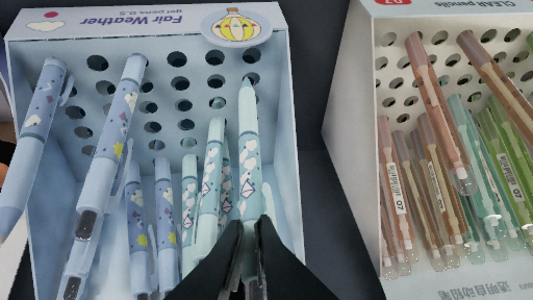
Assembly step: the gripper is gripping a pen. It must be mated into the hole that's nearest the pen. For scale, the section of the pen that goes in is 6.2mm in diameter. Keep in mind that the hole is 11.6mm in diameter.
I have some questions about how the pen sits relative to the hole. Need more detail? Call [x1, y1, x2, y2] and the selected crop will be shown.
[180, 40, 290, 150]
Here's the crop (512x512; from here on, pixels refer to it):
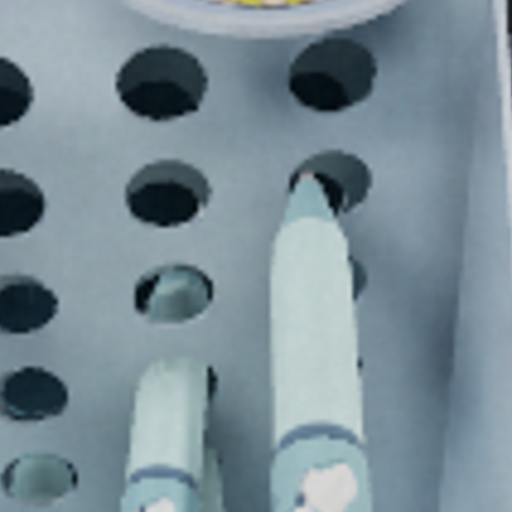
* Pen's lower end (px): (307, 178)
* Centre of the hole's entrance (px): (330, 186)
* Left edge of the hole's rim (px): (288, 197)
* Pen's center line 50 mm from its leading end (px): (320, 452)
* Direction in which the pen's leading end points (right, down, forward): [-0.07, -0.76, 0.65]
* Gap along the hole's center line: 2.8 mm
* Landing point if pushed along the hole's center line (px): (303, 166)
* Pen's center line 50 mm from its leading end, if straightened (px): (372, 430)
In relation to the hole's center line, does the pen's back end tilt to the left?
Yes
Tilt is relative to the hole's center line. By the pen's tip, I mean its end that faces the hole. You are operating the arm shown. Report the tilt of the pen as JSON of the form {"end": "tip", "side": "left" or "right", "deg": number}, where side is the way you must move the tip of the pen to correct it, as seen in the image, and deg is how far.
{"end": "tip", "side": "left", "deg": 8}
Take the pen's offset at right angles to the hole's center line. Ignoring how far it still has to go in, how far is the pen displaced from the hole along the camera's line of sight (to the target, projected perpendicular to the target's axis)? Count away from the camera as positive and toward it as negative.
-4.3 mm
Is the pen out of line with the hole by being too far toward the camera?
Yes
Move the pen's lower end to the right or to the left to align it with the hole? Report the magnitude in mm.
Right, 2.8 mm
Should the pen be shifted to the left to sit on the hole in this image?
No
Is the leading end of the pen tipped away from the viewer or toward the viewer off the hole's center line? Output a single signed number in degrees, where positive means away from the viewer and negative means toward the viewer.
-2
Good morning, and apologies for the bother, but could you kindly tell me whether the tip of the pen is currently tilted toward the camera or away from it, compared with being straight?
Toward
